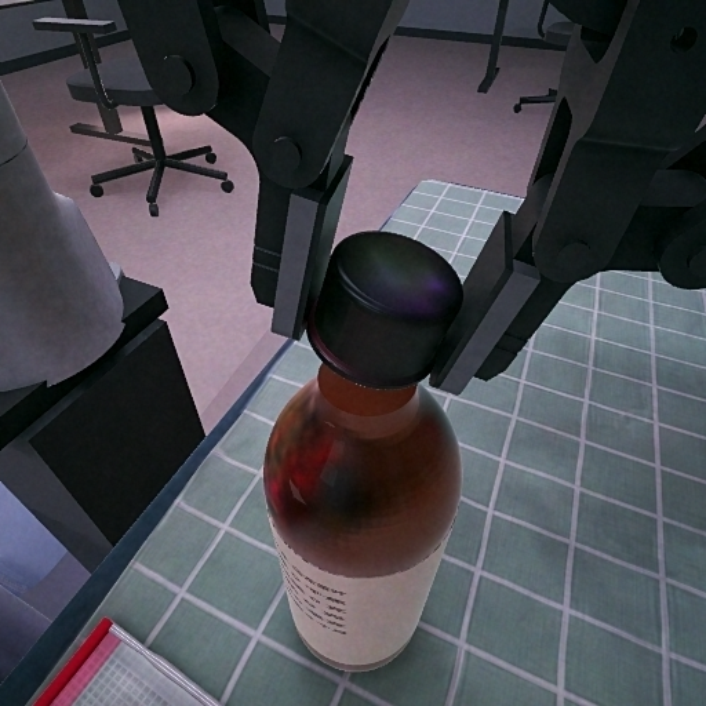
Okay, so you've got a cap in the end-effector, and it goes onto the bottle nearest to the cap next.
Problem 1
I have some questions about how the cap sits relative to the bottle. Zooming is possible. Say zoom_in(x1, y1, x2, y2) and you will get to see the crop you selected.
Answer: zoom_in(270, 230, 520, 480)
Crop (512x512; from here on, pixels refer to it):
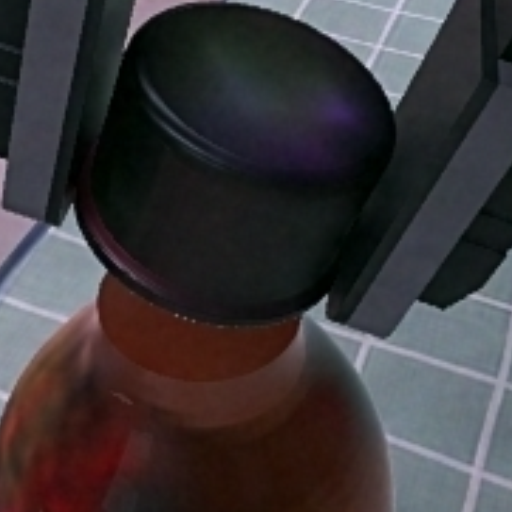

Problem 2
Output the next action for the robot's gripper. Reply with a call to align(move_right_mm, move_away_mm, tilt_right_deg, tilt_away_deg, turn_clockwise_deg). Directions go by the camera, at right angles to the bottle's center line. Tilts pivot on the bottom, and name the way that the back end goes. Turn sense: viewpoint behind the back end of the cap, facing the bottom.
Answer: align(-0.6, -2.2, -14, 3, 0)
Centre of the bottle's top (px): (199, 300)
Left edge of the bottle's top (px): (96, 294)
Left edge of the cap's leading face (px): (72, 183)
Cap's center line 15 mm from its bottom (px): (249, 123)
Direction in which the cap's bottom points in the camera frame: [-0.26, 0.65, 0.72]
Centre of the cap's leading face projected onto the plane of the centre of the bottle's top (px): (205, 288)
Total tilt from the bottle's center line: 15 degrees
